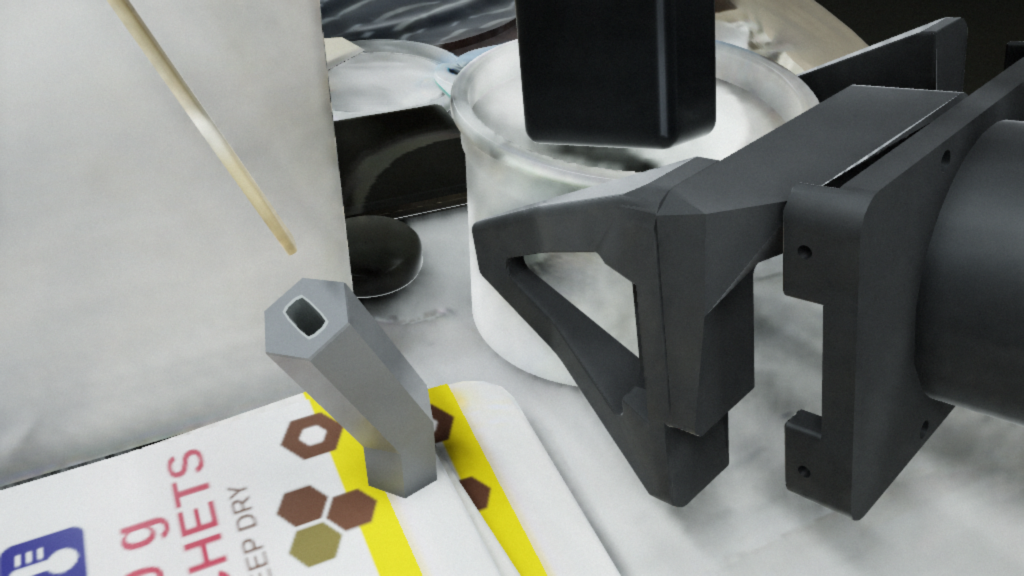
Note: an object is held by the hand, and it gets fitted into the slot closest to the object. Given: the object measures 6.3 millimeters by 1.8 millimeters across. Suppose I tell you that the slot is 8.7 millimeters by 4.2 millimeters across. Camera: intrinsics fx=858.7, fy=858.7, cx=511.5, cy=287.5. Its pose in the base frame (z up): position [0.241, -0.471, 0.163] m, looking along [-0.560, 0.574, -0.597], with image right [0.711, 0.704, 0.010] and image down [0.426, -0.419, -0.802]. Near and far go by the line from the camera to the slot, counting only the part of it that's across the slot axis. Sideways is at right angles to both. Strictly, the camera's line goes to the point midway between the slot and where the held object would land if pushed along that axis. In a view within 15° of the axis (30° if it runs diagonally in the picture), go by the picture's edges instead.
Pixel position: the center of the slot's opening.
(305, 316)
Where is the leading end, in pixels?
(290, 245)
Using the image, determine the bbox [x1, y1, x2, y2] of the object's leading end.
[282, 233, 298, 257]
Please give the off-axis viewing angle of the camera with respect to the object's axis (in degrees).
63°
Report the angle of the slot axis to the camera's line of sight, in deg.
45°
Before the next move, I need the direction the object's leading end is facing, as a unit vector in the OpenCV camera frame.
[0.37, 0.71, 0.60]
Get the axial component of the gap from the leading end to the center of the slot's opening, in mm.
13 mm
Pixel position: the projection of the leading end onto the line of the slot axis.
(266, 274)
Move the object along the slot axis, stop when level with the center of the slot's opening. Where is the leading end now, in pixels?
(326, 288)
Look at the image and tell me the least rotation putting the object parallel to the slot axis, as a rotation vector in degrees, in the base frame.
[7, 12, 6]
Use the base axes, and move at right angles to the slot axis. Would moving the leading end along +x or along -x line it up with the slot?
+x
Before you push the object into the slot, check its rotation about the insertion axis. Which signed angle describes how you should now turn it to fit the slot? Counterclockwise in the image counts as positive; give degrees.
+15°
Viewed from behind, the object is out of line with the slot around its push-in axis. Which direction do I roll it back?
Counterclockwise
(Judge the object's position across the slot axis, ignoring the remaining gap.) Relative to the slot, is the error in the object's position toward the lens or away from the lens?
Away from the lens
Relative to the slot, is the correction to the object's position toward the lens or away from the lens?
Toward the lens
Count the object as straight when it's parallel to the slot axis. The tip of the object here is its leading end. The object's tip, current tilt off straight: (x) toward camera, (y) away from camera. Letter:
x
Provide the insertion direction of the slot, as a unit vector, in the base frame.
[0.00, 0.42, -0.91]
